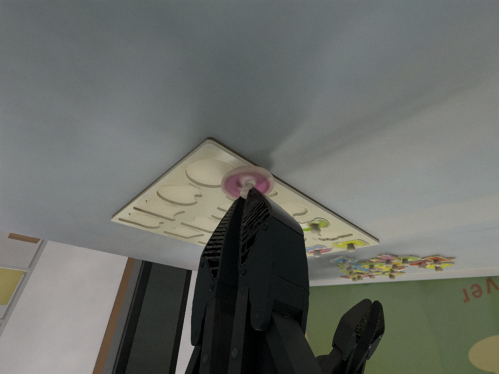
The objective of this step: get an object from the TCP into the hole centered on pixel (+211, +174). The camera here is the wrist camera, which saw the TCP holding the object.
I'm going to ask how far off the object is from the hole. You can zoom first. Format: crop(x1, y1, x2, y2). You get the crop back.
crop(140, 70, 350, 280)
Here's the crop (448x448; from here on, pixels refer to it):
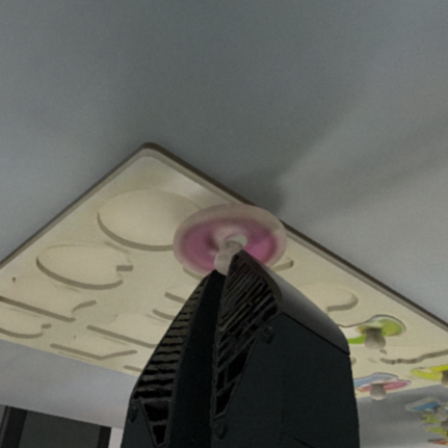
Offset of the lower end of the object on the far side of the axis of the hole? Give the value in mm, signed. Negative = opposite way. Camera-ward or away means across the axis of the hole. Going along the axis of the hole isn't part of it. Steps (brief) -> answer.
Leading end at [228, 241], hole at [152, 223]
Gap along the axis ≈ 7.8 mm
Pushed straight in, it lands at [229, 223]
Its miss has a component of 8.7 px towards the camera
Scale that way ≈ 1.41 px/mm
Offset = 8.7 / 1.41 = 6.2 mm
=> -6.2
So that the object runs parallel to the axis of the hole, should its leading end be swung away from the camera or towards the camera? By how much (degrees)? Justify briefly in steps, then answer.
If it were straight, the object would be seen about 59° from end-on
It's seen about 52° from end-on
Its rear end leans 59 - 52 = 7° towards the camera, so its leading end points away from the camera
=> 7° towards
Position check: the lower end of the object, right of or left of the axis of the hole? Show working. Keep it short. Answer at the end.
Leading end at [228, 241], hole at [152, 223]
Gap along the axis ≈ 7.8 mm
Pushed straight in, it lands at [229, 223]
Its miss has a component of 76.2 px right
Scale that way ≈ 2.62 px/mm
Offset = 76.2 / 2.62 = 29.1 mm
=> right
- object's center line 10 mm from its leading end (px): [226, 263]
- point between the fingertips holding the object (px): [234, 265]
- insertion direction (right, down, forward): [0.05, -0.86, 0.50]
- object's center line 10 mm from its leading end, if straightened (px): [226, 264]
